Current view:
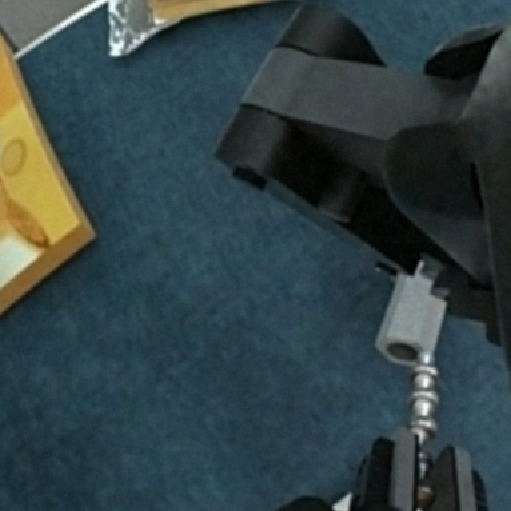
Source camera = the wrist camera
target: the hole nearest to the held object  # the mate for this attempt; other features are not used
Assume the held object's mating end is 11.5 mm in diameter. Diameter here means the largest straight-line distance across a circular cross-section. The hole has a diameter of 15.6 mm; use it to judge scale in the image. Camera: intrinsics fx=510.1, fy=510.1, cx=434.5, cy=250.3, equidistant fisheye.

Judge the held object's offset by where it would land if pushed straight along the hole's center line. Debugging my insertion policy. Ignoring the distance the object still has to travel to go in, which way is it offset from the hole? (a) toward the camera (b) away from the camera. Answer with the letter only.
a

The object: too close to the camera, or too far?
Too close

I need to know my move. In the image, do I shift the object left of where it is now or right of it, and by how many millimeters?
Left of it, 10 mm

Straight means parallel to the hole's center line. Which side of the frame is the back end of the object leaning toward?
Right

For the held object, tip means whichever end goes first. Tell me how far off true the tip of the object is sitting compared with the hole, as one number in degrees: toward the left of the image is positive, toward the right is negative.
6°

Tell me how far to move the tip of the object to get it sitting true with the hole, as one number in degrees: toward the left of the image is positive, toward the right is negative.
-6°

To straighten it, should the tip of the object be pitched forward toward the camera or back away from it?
The tip should be pitched forward toward the camera.

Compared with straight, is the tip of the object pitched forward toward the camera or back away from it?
The tip is pitched back away from the camera.

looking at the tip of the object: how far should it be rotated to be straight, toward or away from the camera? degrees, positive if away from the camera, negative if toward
-27°
